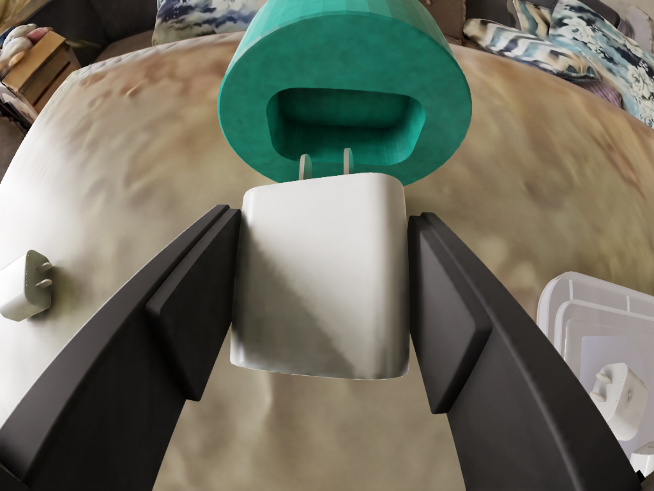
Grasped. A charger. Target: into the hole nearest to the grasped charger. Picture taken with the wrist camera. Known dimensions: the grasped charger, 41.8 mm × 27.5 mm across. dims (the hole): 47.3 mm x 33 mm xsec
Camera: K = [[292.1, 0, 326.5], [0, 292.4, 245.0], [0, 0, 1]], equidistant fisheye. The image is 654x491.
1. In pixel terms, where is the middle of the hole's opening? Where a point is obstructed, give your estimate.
[345, 130]
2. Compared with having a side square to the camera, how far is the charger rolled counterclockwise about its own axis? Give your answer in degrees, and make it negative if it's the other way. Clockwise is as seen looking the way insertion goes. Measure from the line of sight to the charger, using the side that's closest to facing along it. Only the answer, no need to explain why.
18
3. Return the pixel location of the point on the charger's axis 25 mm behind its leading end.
[325, 234]
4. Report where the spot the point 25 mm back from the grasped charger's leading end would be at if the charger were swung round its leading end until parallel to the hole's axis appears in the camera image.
[324, 230]
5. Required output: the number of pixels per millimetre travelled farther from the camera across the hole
2.2
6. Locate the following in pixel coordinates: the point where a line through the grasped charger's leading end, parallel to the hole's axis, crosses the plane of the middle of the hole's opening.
[328, 130]
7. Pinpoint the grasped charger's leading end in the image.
[327, 152]
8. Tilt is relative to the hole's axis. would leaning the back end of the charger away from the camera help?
no
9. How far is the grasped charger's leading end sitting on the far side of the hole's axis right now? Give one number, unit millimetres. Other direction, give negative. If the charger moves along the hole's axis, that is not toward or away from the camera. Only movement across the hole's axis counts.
-0.1
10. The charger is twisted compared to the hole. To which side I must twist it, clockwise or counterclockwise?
Clockwise
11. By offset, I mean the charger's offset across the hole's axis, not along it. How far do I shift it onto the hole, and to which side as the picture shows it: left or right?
5.2 mm to the right
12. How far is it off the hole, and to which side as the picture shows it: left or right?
5.2 mm to the left
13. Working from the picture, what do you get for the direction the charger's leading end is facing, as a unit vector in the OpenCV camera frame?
[0.03, -0.96, 0.26]
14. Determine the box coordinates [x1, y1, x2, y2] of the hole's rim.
[266, 87, 425, 165]
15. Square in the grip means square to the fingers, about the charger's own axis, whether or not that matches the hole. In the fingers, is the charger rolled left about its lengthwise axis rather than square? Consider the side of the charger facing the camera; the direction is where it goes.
Yes
